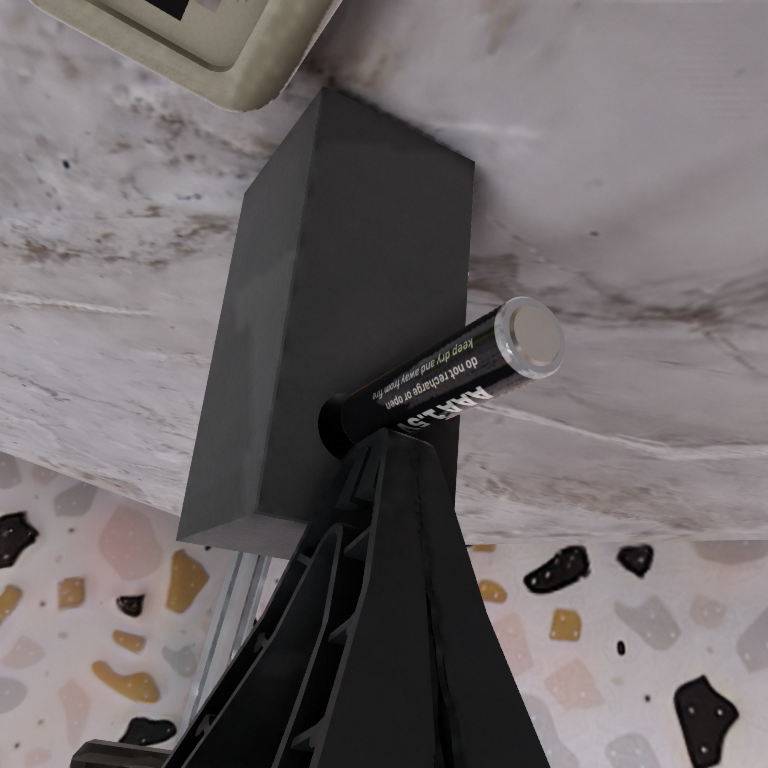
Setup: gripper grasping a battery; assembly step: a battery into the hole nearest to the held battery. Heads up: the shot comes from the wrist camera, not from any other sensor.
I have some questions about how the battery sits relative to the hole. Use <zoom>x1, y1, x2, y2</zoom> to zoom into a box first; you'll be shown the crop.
<zoom>300, 330, 550, 580</zoom>
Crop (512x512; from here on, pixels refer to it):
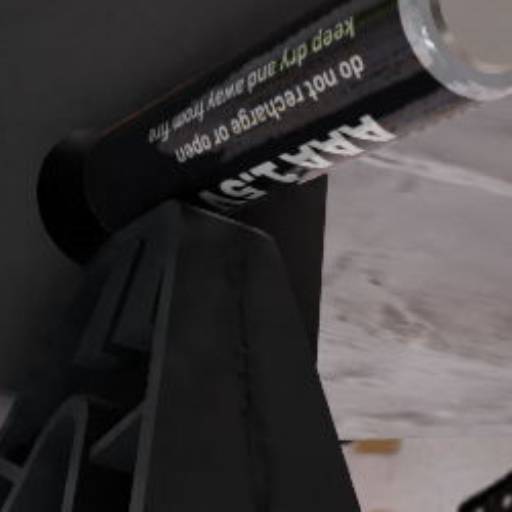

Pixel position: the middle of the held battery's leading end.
(129, 189)

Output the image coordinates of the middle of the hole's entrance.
(103, 199)

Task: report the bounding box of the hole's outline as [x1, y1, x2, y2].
[36, 128, 166, 272]

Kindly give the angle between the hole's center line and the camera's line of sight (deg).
31°

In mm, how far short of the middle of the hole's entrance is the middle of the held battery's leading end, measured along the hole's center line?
2 mm

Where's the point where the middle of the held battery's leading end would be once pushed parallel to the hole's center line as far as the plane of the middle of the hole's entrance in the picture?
(118, 194)

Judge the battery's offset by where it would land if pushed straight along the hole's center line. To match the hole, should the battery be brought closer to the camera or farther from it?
Closer

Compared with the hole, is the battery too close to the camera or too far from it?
Too far

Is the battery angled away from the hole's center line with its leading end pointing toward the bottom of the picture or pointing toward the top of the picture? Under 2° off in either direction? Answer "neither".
neither
